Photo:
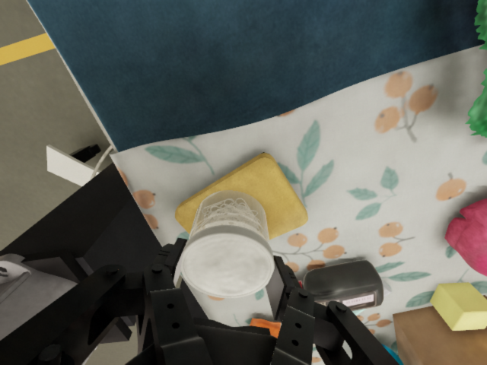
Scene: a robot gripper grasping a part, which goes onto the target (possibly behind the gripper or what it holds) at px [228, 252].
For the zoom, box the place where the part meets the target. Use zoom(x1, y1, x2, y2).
zoom(180, 190, 330, 340)
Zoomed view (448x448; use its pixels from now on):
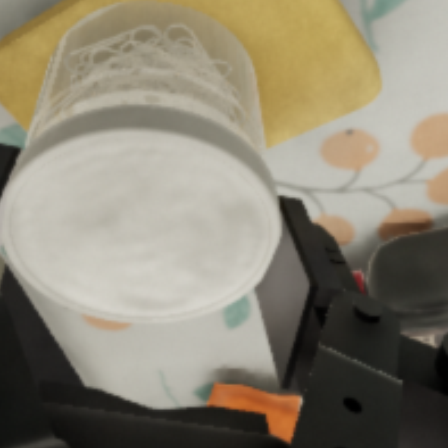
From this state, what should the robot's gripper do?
It's lined up and straight, so guide it straight on.
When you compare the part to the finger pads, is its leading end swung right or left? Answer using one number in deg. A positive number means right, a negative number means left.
0
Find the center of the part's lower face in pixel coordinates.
(142, 209)
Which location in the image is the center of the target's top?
(144, 186)
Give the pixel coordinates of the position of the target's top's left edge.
(20, 178)
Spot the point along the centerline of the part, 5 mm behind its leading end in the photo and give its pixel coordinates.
(141, 226)
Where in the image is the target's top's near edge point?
(151, 90)
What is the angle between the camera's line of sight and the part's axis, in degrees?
48
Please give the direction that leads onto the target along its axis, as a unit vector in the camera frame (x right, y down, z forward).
[0.00, -0.49, 0.87]
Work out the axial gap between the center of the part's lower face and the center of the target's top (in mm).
7
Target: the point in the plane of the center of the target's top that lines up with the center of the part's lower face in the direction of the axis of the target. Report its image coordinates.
(144, 186)
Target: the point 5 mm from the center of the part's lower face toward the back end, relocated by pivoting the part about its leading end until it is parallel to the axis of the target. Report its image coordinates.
(141, 226)
